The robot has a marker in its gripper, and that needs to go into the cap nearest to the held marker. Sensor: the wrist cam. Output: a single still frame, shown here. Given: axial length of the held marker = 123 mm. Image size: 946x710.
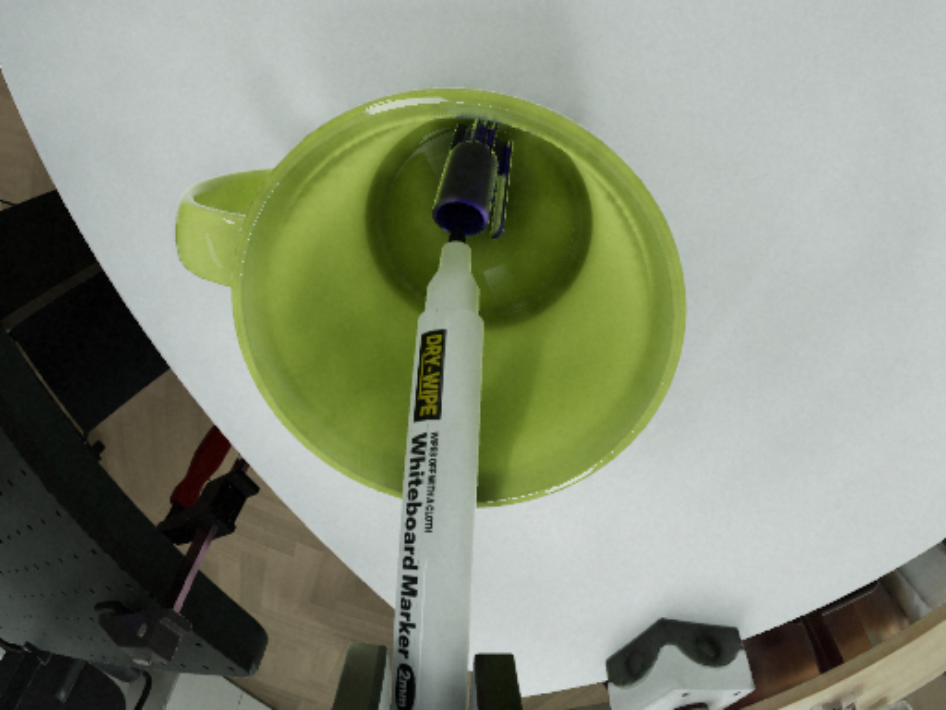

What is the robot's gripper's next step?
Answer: Swing the marker's back end 6 deg left, pivoting on its leading end. Then push it straight in.

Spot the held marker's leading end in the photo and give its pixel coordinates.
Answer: (458, 227)

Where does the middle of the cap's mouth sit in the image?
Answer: (460, 218)

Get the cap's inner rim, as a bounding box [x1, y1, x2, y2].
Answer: [435, 202, 484, 234]

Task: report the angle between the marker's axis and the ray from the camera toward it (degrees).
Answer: 50 deg

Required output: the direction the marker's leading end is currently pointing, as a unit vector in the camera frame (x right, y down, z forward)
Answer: [0.04, -0.91, 0.42]

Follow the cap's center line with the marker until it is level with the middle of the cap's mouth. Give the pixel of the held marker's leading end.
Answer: (461, 214)
